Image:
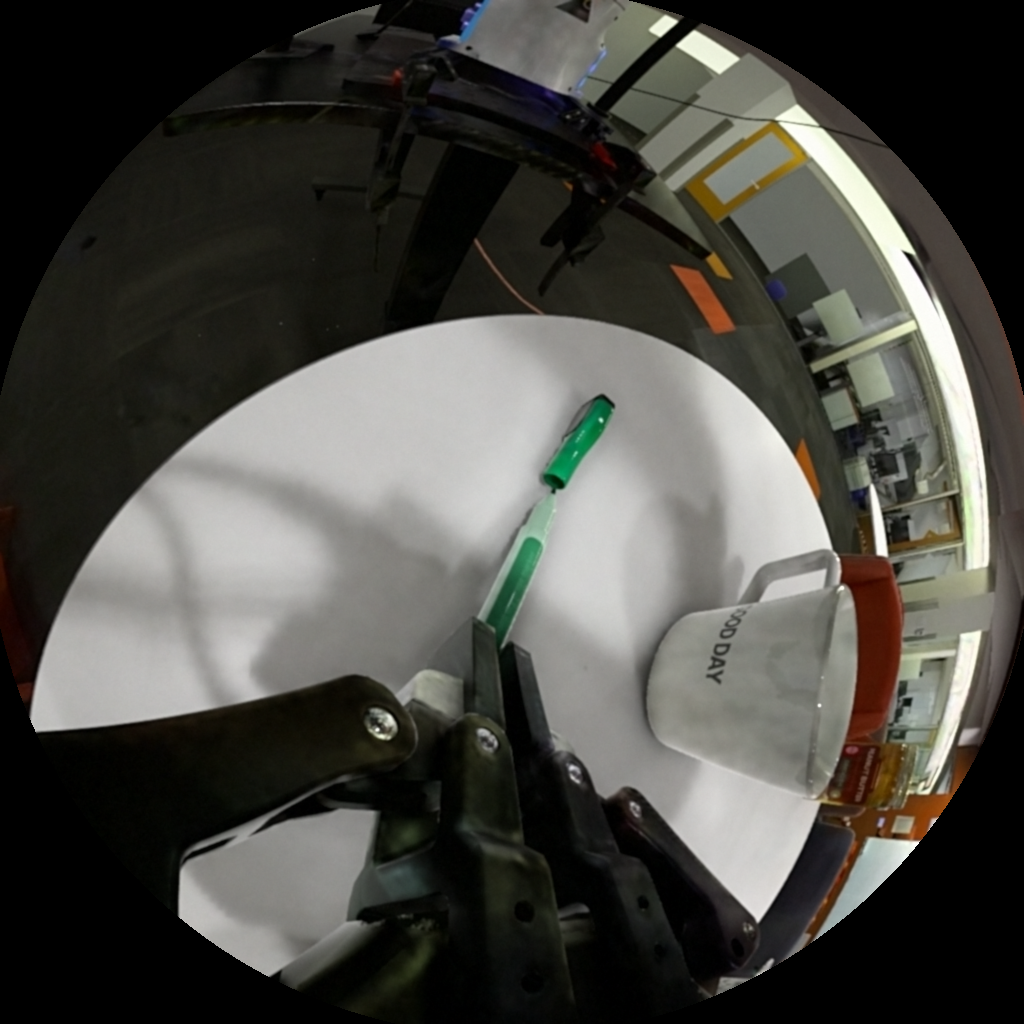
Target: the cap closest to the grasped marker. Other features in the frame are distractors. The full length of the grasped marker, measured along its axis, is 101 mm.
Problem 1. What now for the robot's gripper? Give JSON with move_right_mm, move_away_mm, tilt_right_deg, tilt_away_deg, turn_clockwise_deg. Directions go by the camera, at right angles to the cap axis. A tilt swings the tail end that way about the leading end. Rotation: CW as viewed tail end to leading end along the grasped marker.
{"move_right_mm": -1.7, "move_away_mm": -1.9, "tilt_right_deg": -5, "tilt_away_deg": 14, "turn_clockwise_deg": 0}

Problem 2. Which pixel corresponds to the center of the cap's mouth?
(554, 481)

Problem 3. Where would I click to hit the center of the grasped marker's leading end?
(555, 487)

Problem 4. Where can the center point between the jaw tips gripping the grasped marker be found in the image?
(479, 655)

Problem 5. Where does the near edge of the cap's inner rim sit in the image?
(557, 476)

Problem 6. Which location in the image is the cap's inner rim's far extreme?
(551, 486)

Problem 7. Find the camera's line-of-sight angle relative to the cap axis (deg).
59°

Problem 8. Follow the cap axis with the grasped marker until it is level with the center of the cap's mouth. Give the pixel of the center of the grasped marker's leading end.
(556, 485)
